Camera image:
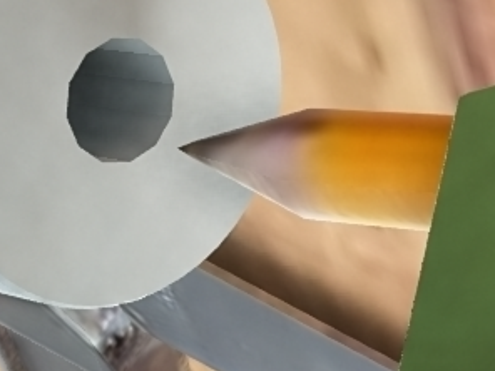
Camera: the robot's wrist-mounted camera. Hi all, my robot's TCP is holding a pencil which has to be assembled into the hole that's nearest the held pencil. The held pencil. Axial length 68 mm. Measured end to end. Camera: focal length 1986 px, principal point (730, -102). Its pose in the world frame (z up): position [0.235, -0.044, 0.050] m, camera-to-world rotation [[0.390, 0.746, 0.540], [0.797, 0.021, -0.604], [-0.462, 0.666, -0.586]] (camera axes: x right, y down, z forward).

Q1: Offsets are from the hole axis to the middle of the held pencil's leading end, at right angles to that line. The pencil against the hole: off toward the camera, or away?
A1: away
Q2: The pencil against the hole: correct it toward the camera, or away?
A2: toward the camera
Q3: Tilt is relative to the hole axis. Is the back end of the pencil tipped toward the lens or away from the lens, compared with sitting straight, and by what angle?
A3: Away from the lens, 1.7°
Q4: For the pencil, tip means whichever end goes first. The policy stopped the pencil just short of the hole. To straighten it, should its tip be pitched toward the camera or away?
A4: Its tip should be pitched away from the camera.
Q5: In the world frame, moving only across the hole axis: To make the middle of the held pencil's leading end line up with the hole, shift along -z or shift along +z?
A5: -z
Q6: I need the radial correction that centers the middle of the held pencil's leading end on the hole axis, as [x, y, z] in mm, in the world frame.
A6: [-3.2, 0.0, -1.0]
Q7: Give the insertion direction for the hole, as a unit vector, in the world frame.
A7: [0.00, -1.00, 0.00]
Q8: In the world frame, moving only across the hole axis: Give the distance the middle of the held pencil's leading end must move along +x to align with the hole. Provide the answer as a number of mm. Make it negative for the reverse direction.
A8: -3
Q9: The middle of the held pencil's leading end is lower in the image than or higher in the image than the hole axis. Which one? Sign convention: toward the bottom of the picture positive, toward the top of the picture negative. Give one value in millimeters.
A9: 3
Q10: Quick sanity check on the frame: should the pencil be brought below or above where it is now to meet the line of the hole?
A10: Above
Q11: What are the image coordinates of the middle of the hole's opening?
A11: (121, 100)
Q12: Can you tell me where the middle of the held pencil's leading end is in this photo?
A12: (177, 148)
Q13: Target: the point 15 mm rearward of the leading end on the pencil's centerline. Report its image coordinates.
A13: (334, 160)
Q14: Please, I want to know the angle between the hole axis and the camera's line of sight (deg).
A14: 36.4
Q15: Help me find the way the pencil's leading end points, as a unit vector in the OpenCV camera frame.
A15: [-0.82, 0.02, 0.57]
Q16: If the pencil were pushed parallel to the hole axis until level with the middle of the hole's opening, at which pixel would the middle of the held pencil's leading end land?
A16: (138, 142)
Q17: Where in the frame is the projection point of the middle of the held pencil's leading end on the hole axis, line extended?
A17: (160, 105)
